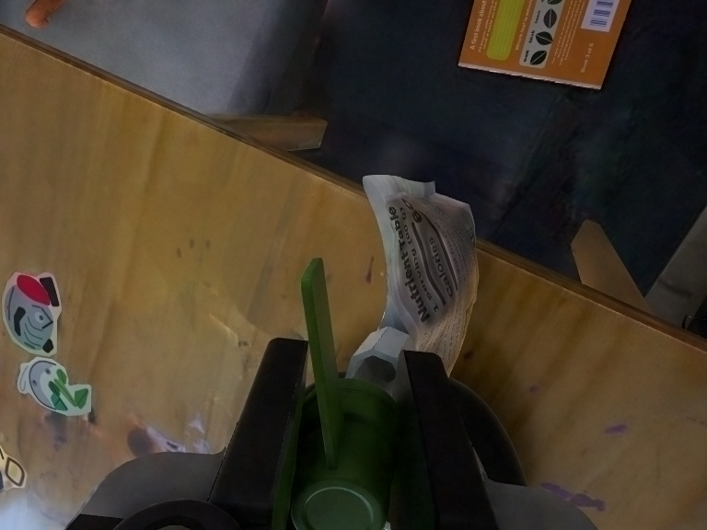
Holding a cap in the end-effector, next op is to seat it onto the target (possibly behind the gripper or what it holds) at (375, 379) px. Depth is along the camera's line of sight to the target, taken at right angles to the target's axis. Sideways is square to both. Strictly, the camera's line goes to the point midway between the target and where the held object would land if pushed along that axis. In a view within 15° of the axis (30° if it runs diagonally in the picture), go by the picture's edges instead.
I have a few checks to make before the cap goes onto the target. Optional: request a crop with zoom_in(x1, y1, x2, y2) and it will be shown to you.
zoom_in(180, 250, 460, 530)
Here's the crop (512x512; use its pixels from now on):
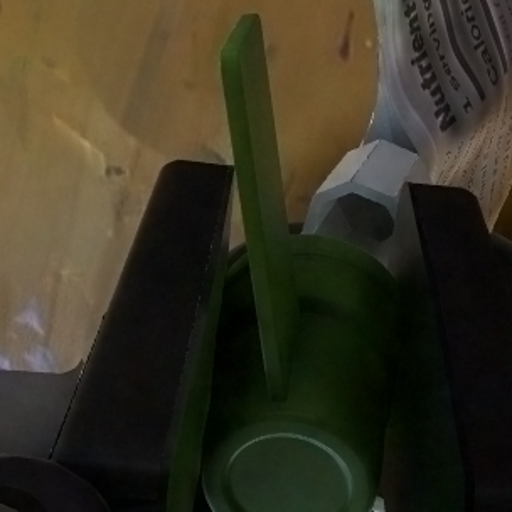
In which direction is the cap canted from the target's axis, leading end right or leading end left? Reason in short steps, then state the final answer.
Leading end at (311, 316)
20 mm back along its center line: (284, 487)
If it were straight, that would be at (222, 467)
The difference has a component of 64.3 px right
At about 14.26 px/mm, that's 64.3 / 14.26 = 4.5 mm
Its rear end leans asin(4.5 / 20) = 13° that way, so its leading end points left
Final answer: Left
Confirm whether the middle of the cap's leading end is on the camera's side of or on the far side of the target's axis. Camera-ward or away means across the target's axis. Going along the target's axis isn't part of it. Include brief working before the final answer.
Leading end at (311, 316), target at (357, 235)
Gap along the axis ≈ 12.7 mm
Pushed straight on, it lands at (349, 252)
Its miss has a component of 17.7 px away from the camera
Scale that way ≈ 8.07 px/mm
Offset = 17.7 / 8.07 = 2.2 mm
Final answer: Far side
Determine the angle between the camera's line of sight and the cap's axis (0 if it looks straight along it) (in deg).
36
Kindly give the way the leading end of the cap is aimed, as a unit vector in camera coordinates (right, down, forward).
[0.09, -0.29, 0.95]
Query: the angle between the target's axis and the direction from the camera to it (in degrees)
32
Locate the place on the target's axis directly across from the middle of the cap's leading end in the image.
(319, 298)
